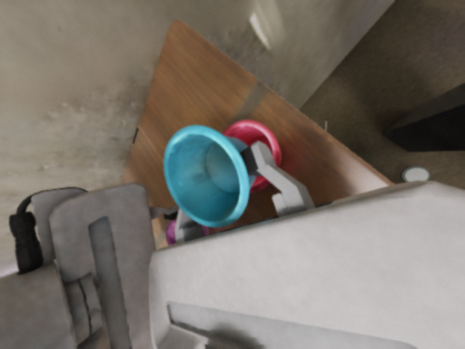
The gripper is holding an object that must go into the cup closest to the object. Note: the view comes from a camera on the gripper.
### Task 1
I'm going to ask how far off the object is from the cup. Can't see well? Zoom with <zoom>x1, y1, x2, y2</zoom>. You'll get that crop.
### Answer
<zoom>180, 100, 320, 240</zoom>
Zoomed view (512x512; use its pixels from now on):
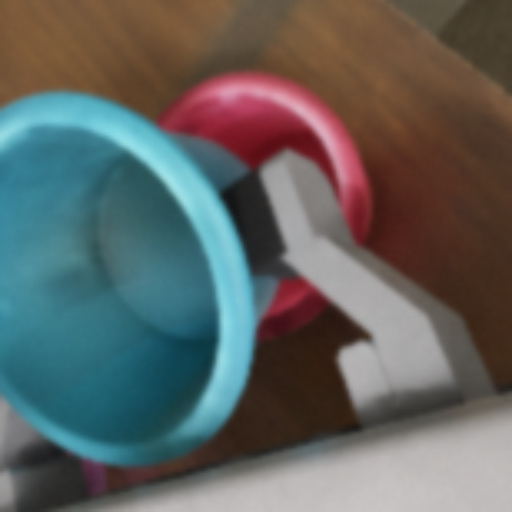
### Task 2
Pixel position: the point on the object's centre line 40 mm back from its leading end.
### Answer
x=87, y=288
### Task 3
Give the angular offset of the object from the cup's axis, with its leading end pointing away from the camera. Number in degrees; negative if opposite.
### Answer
3
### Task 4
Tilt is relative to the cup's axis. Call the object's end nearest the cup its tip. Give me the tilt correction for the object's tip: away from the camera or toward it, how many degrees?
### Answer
Toward the camera, 3°
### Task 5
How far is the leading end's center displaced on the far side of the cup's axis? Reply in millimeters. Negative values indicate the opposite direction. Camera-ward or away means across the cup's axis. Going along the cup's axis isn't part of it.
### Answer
10.8
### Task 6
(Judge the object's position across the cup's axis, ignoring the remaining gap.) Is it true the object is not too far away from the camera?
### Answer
No
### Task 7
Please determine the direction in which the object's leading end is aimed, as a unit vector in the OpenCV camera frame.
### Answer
[0.47, -0.27, 0.84]
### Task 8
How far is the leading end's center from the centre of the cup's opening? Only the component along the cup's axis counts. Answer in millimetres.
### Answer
6.2 mm
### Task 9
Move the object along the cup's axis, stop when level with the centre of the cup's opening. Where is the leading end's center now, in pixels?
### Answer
x=196, y=242
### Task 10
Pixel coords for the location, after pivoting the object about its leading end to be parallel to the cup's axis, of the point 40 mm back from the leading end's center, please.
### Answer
x=74, y=257
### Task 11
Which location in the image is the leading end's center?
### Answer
x=183, y=243
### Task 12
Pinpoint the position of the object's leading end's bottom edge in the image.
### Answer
x=200, y=342
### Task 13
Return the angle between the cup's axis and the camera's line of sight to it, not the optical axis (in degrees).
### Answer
29°
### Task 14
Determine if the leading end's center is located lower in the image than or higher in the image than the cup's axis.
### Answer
Lower
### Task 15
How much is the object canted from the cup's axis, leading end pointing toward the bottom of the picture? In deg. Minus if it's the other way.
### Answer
-9
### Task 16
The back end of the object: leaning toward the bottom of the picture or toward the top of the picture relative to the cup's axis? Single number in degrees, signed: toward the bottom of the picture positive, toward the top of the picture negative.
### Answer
9
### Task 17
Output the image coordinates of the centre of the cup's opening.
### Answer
x=227, y=210
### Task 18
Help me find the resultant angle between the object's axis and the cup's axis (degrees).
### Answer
10°
